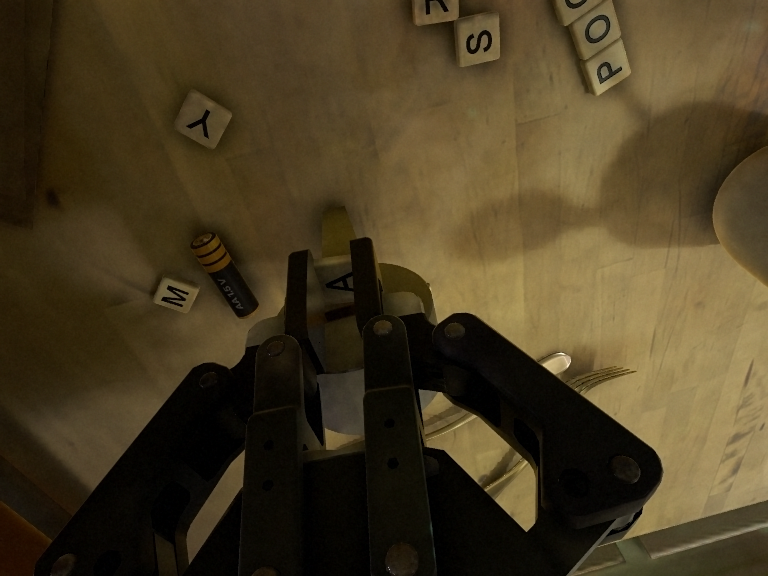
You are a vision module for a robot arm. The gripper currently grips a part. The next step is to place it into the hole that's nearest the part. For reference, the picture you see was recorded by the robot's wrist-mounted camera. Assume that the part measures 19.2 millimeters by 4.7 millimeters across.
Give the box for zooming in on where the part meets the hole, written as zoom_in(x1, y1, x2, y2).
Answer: zoom_in(290, 230, 410, 350)
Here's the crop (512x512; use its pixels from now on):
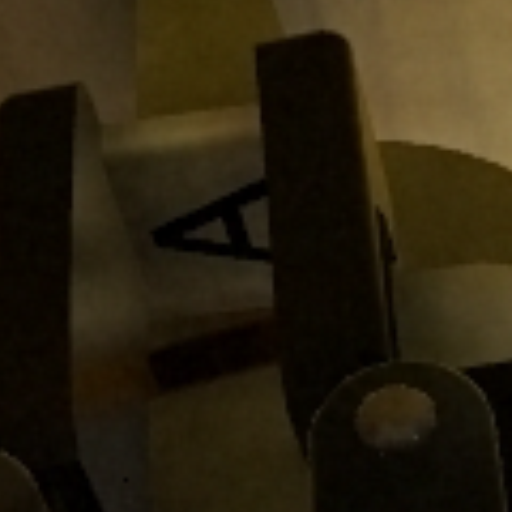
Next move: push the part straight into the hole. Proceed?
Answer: Not yet. Swing the part's rear end 6 degrees further from the camera, pivoting on its leading end. Turn it 11 degrees anticlockwise, as seen from its rear end. Shift the part 3 mm nearer to the camera. Then push it straight in.
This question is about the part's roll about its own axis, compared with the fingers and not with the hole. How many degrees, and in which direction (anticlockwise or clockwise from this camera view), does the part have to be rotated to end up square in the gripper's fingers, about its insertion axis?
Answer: 6°, anticlockwise
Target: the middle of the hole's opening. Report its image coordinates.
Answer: (259, 343)
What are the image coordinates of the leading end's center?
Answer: (242, 296)
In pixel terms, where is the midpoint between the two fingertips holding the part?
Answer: (195, 144)
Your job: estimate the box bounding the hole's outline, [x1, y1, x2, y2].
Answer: [145, 292, 375, 395]
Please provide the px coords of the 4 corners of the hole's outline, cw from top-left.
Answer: (145, 354), (366, 292), (375, 331), (149, 395)
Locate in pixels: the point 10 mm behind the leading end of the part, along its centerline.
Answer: (215, 212)
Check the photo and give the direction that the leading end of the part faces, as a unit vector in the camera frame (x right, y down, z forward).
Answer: [0.17, 0.72, 0.67]
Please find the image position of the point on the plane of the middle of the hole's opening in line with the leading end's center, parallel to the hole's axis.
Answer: (251, 323)
